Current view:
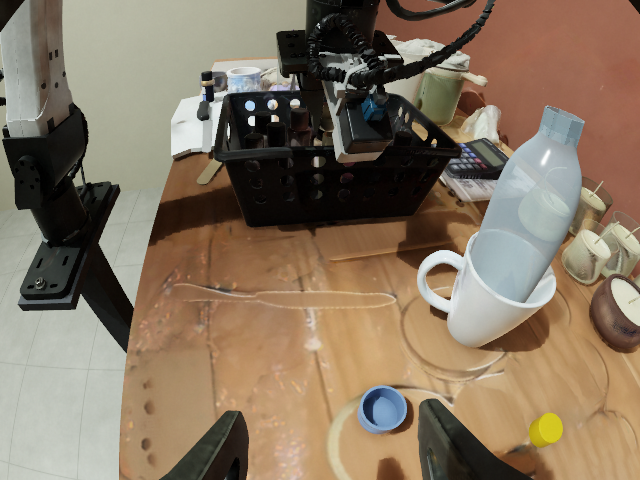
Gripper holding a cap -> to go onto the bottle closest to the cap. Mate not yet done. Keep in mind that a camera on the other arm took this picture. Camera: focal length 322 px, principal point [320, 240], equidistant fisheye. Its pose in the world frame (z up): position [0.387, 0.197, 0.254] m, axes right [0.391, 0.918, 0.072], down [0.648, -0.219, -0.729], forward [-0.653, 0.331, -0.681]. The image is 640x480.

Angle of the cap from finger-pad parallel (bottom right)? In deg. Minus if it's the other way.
0
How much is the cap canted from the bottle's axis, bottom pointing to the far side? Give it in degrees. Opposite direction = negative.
25
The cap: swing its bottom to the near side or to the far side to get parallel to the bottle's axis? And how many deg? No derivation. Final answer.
25° to the near side
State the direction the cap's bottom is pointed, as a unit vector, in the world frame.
[-0.38, 0.16, -0.91]
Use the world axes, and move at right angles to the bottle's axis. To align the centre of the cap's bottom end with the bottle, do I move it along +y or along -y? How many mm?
5 mm +y
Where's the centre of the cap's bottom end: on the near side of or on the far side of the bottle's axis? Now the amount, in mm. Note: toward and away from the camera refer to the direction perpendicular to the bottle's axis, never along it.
Hard to tell from this view: probably between 4 mm to the near side and 8 mm to the far side. A closer look or another angle would help.
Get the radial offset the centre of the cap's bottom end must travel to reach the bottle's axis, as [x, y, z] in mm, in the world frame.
[2.9, 4.7, 0.0]
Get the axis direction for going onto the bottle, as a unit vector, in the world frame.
[0.00, 0.00, -1.00]
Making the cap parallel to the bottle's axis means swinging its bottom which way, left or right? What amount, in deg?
2° right
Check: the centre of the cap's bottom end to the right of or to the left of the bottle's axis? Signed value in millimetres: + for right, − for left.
-6
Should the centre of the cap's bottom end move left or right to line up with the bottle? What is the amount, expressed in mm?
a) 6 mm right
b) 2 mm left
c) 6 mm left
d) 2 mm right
a
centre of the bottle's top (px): [333, 134]
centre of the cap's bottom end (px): [329, 123]
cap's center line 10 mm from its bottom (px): [330, 116]
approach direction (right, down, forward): [-0.07, 0.73, 0.68]
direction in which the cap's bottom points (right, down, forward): [-0.07, 0.38, 0.92]
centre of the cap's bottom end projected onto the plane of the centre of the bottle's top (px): [328, 133]
